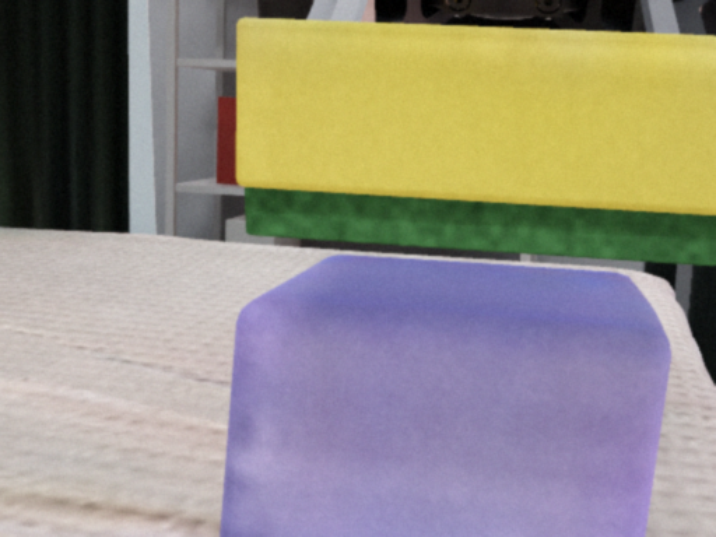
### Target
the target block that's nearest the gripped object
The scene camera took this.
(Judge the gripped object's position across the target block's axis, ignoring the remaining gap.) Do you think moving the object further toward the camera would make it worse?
Yes
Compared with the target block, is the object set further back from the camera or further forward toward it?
Further forward
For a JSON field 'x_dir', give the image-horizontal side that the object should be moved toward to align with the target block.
left
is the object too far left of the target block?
no
